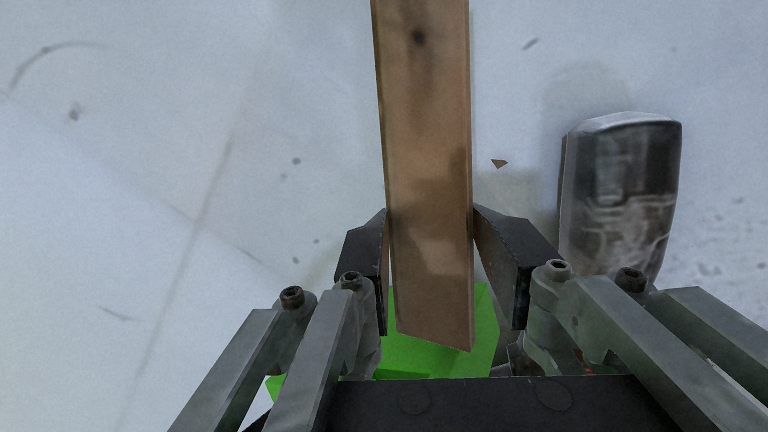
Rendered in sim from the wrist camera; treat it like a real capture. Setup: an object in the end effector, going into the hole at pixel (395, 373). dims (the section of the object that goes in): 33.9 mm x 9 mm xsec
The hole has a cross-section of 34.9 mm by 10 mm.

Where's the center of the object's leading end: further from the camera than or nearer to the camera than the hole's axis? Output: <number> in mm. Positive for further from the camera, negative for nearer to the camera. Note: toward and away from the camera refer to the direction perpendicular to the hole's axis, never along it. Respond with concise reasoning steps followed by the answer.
Leading end at (434, 338), hole at (395, 373)
Gap along the axis ≈ 15.2 mm
Pushed straight in, it lands at (443, 367)
Its miss has a component of 10.6 px nearer to the camera
Scale that way ≈ 1.47 px/mm
Offset = 10.6 / 1.47 = 7.2 mm
=> -7.2
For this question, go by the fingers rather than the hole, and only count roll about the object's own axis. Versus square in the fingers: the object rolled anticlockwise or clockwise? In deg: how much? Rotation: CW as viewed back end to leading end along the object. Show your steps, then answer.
Across its leading end, its midline runs from (400, 330) to (473, 347)
Square in the fingers, that would run from (396, 339) to (473, 336)
So it's rolled about 26° clockwise
=> clockwise, 26°
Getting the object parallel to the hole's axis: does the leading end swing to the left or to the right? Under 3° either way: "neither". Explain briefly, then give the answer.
Leading end at (434, 338)
50 mm back along its center line: (429, 228)
If it were straight, that would be at (401, 233)
The difference has a component of 27.2 px to the right
At about 2.42 px/mm, that's 27.2 / 2.42 = 11.2 mm
Its back end leans asin(11.2 / 50) = 13° that way, so its leading end points to the left
=> right
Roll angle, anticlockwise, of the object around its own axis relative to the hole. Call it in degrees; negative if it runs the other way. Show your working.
Across its leading end, its midline runs from (400, 330) to (473, 347)
Matched to the hole, that would run from (400, 329) to (473, 347)
So it's rolled about 0°
=> 0
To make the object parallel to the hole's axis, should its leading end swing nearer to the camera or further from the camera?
nearer
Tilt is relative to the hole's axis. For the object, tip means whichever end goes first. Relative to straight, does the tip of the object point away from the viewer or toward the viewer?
away
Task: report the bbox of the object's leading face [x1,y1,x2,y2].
[396, 325, 475, 353]
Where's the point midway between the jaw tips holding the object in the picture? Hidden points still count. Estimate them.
(426, 210)
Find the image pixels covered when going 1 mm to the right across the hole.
2.1
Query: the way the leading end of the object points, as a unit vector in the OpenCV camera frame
[0.08, 0.97, 0.21]
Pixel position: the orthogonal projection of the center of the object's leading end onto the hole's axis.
(385, 345)
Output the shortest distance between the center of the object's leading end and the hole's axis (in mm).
23.3 mm
